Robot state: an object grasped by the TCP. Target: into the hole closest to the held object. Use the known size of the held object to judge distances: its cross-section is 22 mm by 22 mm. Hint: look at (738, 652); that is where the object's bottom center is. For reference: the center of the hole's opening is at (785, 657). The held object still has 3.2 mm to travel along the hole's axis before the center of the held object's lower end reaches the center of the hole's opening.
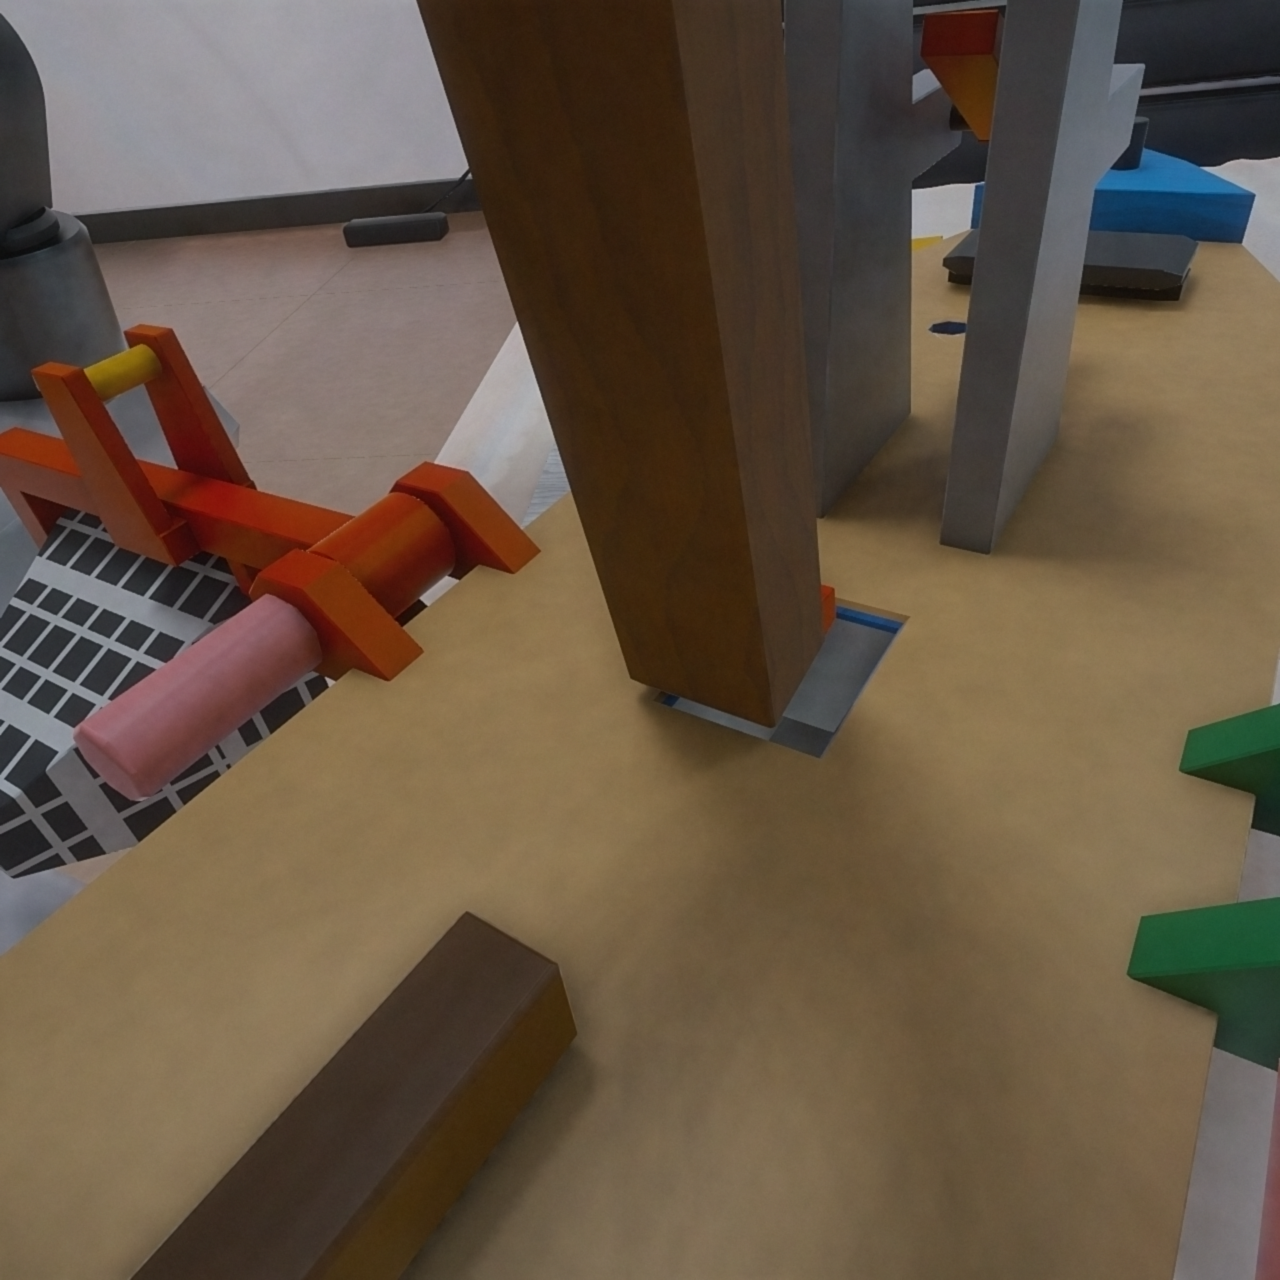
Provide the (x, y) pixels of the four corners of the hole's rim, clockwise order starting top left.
(758, 578), (908, 617), (820, 757), (655, 700)
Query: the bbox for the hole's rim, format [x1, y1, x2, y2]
[655, 578, 908, 757]
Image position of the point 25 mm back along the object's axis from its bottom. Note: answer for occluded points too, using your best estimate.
(714, 516)
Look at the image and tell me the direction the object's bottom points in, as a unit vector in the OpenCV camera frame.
[0.19, 0.66, 0.73]
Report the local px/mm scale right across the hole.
7.1
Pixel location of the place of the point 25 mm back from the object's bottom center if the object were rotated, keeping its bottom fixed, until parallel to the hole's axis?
(730, 495)
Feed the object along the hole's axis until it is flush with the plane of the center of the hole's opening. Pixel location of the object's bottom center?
(739, 669)
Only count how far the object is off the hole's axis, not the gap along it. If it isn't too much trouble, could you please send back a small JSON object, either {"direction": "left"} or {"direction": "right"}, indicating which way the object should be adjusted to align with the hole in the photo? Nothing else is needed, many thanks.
{"direction": "right"}
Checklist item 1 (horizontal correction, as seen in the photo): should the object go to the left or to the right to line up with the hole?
Right
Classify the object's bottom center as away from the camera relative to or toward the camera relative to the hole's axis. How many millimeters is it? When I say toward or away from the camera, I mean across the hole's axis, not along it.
toward, 2 mm
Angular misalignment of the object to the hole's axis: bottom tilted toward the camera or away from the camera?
away
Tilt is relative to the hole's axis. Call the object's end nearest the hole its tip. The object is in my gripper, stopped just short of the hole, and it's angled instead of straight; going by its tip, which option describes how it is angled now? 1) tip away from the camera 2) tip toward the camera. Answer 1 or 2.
1
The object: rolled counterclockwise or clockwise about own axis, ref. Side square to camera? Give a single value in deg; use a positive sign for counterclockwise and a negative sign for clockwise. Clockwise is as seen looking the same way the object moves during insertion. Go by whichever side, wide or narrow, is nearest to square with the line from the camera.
-34
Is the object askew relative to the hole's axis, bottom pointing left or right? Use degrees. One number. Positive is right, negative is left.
4
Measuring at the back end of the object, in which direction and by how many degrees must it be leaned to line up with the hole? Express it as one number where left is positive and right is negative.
-4°
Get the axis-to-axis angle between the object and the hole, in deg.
10°
